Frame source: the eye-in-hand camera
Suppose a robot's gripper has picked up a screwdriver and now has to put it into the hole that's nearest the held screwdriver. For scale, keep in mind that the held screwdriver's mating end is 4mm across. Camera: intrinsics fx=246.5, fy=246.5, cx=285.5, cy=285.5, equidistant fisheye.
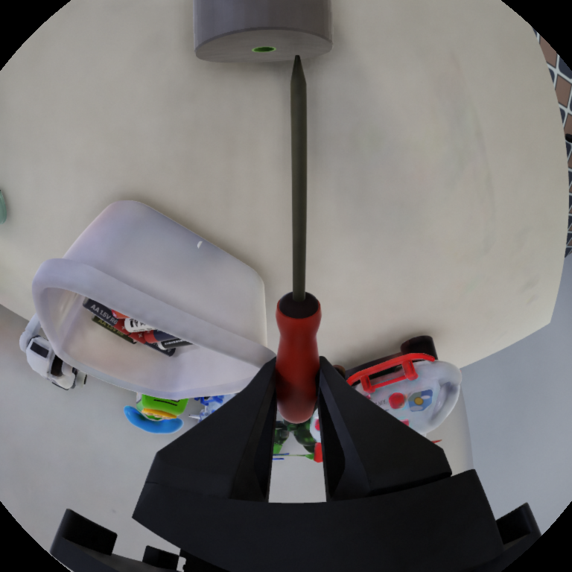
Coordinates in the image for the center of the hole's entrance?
(263, 49)
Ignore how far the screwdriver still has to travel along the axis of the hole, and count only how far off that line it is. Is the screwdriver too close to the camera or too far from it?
Too close
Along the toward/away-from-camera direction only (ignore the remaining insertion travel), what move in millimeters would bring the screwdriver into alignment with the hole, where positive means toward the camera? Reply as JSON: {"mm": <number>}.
{"mm": -2}
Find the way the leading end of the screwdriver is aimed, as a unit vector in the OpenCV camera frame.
[-0.02, -0.83, -0.56]
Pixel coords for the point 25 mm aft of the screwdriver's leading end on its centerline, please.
(299, 149)
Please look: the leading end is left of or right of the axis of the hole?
Right
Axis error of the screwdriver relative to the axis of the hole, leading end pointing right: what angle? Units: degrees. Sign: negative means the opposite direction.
0
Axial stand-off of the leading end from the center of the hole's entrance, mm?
3 mm
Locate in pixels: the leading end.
(297, 55)
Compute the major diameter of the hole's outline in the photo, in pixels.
20
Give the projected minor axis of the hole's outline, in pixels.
5
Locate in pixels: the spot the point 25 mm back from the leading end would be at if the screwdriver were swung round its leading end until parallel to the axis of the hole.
(299, 148)
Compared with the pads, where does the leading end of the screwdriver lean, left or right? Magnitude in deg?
0°
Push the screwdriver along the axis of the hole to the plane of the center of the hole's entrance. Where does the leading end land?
(297, 46)
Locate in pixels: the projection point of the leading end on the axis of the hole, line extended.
(264, 58)
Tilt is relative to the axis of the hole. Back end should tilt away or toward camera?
away
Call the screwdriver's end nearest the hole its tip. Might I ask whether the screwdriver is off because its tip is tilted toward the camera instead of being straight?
No
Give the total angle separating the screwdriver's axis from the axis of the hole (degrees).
6
